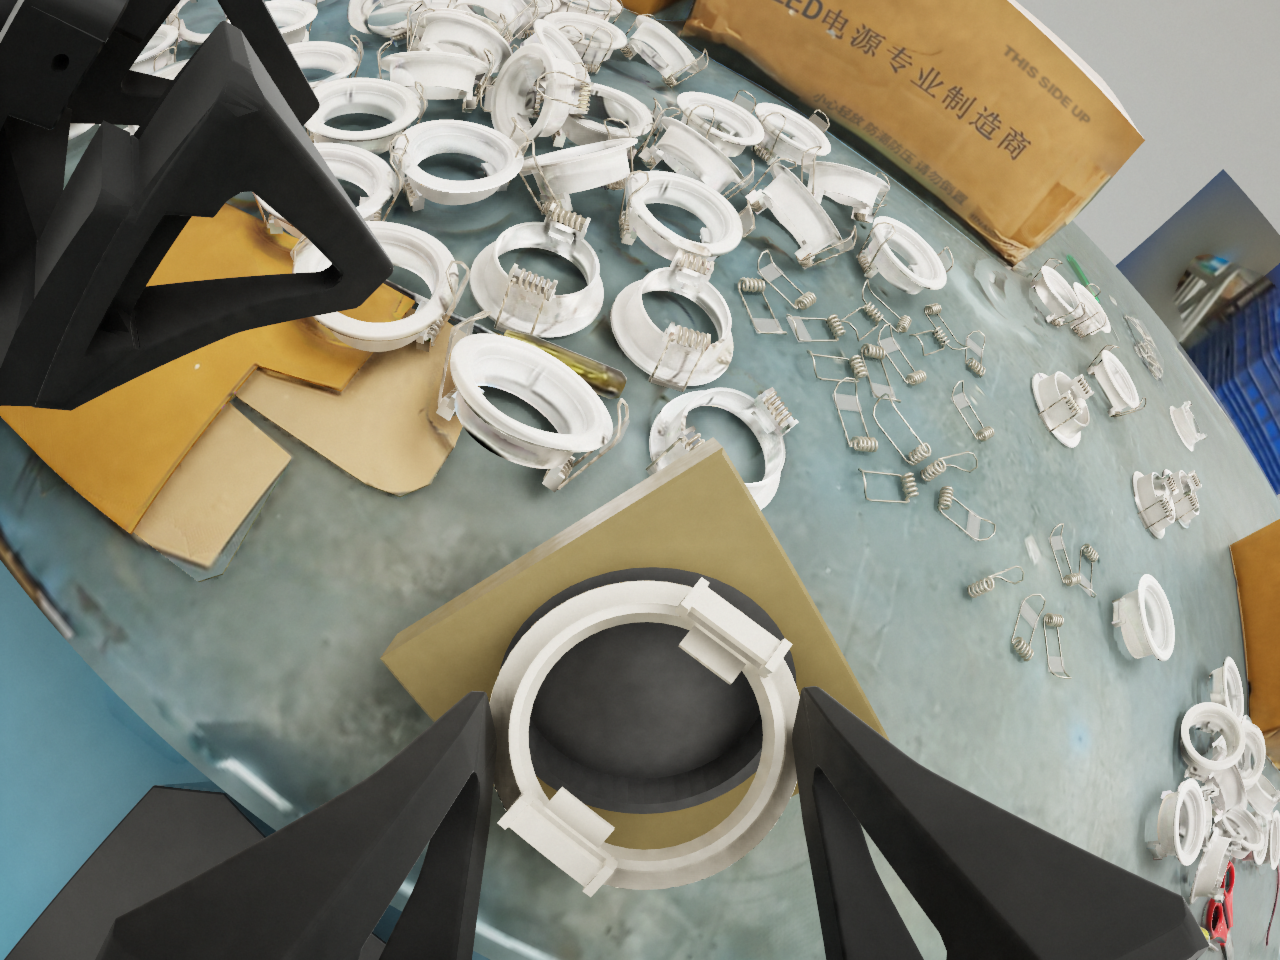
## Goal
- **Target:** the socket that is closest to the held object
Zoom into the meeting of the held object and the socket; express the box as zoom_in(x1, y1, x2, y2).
zoom_in(200, 290, 870, 960)
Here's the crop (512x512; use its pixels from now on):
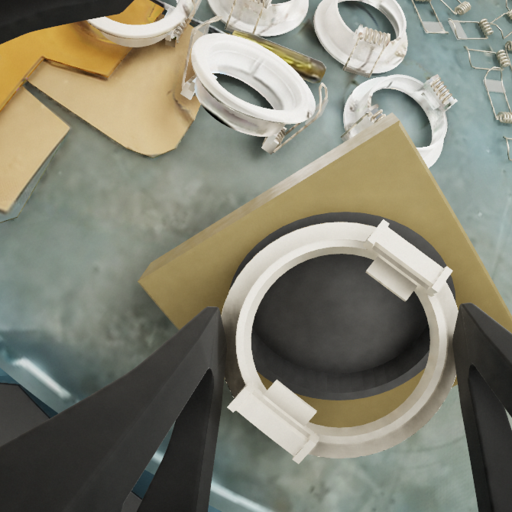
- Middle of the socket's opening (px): (342, 318)
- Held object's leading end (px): (340, 340)
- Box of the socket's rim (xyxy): [239, 224, 444, 392]
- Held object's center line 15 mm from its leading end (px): (341, 341)
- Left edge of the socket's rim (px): (240, 323)
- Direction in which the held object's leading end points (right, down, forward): [-0.01, 0.39, 0.92]
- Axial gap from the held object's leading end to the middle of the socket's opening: 22.6 mm
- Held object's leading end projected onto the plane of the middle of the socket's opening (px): (337, 295)

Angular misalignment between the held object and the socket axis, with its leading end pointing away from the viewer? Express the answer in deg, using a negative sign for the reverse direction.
36

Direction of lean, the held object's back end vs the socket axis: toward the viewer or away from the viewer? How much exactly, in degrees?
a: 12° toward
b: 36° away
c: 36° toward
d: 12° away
c

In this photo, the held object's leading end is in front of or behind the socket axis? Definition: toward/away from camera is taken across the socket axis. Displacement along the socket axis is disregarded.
In front

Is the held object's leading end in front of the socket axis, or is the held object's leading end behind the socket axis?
In front
